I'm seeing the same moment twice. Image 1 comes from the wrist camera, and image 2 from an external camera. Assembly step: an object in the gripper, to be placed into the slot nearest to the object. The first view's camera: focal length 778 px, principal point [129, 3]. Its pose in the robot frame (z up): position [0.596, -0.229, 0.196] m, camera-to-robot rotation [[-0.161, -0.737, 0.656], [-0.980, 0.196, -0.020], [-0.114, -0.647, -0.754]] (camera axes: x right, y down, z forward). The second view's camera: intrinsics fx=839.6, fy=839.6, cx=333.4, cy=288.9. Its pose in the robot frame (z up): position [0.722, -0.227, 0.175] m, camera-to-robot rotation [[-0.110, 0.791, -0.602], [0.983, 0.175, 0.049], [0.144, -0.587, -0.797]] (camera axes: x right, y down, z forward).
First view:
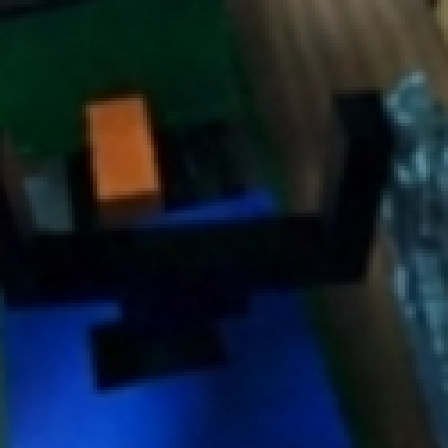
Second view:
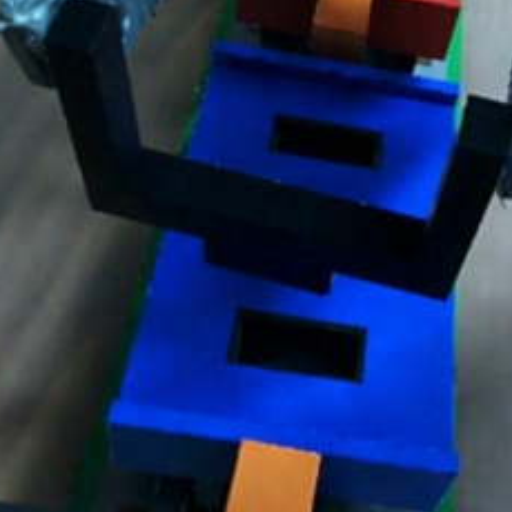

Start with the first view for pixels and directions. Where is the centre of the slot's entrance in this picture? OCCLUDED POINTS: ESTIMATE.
[155, 344]

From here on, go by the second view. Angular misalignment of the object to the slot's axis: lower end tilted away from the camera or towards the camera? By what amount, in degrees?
8° away

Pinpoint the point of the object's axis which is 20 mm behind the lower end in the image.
[276, 191]

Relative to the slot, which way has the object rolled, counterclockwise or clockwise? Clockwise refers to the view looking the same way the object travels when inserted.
clockwise

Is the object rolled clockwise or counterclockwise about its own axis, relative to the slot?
clockwise

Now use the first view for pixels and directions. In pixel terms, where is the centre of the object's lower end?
[184, 303]

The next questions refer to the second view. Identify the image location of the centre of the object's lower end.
[273, 265]

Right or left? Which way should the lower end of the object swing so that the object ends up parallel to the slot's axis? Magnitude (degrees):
2° left

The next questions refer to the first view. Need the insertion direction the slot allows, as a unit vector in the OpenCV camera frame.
[0.11, 0.65, 0.75]

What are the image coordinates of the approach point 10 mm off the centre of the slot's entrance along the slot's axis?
[150, 325]

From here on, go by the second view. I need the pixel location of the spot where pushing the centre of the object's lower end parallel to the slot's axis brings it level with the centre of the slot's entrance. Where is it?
[263, 333]

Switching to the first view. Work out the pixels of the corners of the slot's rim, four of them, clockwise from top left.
[92, 330], [207, 303], [221, 358], [100, 386]

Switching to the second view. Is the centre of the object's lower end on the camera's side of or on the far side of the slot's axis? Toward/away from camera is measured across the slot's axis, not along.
far side

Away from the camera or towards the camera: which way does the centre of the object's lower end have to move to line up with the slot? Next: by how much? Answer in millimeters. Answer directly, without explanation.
1.1 mm towards

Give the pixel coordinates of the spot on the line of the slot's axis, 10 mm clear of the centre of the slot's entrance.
[305, 312]

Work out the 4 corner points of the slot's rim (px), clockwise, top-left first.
[241, 312], [361, 331], [357, 378], [232, 358]

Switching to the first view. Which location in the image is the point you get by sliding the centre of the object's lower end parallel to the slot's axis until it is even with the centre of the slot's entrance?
[191, 342]

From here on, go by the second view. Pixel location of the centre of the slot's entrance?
[298, 344]

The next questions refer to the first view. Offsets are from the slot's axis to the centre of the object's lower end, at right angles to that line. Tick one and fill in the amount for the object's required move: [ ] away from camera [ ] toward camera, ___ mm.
Away from camera, 1.3 mm
